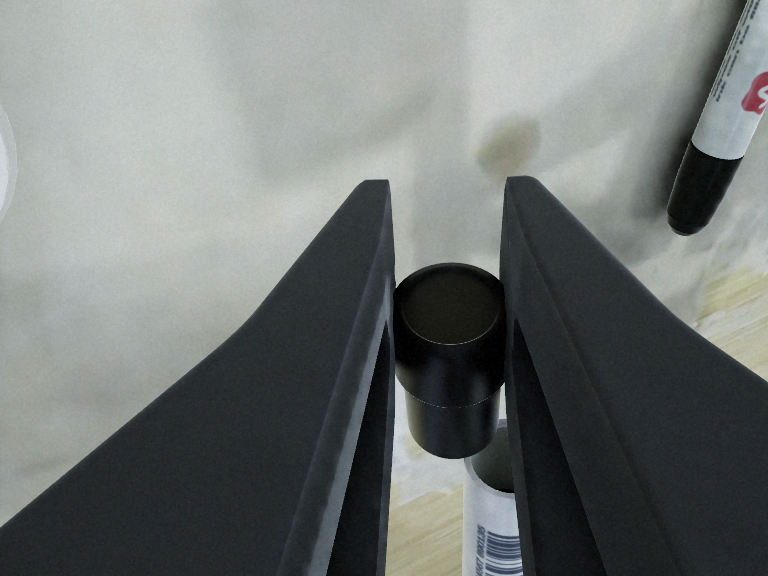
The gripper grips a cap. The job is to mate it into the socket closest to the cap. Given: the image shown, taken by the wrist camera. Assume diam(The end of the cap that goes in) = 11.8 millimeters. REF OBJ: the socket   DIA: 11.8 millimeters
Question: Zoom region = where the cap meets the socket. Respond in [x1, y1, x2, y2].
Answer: [230, 196, 610, 576]
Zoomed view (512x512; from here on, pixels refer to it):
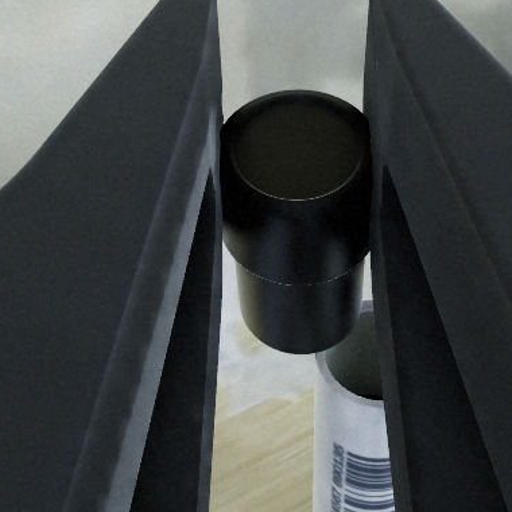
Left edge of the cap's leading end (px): (239, 298)
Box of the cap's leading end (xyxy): [239, 251, 361, 357]
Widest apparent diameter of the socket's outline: 110 px
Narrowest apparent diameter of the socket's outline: 92 px
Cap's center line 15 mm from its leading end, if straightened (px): (299, 201)
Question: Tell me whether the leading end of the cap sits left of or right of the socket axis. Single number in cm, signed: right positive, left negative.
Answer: -0.83
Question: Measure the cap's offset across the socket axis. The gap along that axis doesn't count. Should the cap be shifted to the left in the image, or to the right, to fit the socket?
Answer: It should be shifted to the right.
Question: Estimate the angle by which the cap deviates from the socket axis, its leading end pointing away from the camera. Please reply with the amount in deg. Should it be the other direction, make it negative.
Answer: 4
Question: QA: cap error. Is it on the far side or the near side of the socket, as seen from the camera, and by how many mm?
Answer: Near side, 6.1 mm
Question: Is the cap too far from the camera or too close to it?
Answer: Too close to the camera, by 6.1 mm.
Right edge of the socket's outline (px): (434, 355)
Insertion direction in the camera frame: [0.07, 0.71, 0.71]
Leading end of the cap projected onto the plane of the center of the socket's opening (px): (300, 393)
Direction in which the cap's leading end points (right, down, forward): [0.08, 0.65, 0.76]
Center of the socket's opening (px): (378, 351)
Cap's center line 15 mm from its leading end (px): (298, 212)
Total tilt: 4 degrees
